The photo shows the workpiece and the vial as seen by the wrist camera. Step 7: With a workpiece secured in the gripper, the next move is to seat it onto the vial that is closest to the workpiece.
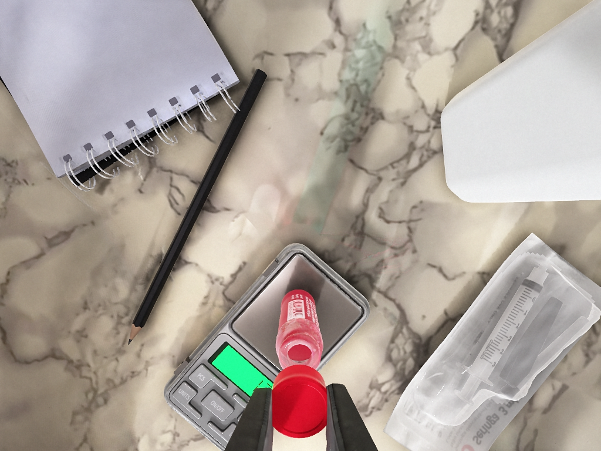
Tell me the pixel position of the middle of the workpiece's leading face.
(299, 388)

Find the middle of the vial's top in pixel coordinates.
(299, 357)

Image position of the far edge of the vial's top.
(300, 378)

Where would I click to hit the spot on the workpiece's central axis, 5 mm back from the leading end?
(299, 399)

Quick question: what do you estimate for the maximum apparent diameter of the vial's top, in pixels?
43

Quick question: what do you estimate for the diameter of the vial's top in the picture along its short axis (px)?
41

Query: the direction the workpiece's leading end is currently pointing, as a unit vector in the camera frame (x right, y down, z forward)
[-0.01, -0.12, 0.99]

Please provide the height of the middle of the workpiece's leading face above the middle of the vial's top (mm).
20.7

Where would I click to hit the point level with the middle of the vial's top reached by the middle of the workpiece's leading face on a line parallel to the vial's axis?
(298, 356)
